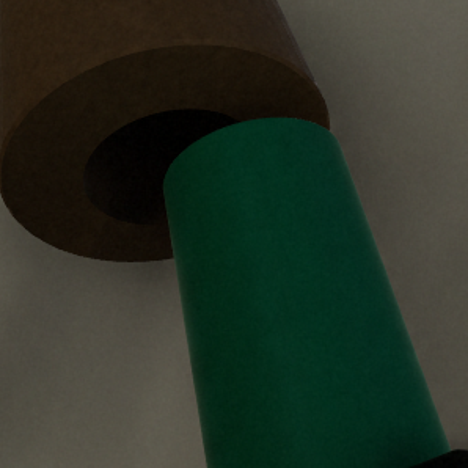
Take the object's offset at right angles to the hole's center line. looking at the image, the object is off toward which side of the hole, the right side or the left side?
the right side
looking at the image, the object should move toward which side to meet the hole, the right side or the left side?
the left side
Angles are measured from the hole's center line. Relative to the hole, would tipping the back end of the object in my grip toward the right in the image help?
Yes
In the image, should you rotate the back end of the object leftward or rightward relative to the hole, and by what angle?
Rightward, 3°
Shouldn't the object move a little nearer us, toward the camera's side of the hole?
No
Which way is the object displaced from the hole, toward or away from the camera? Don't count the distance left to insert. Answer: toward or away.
toward
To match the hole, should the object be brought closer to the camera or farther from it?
Farther
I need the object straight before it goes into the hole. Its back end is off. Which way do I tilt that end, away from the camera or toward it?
Toward the camera.
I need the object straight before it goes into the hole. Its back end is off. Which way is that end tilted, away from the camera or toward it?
Away from the camera.
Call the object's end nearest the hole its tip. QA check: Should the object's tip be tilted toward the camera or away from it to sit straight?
The tip should be tilted 4° away from the camera.
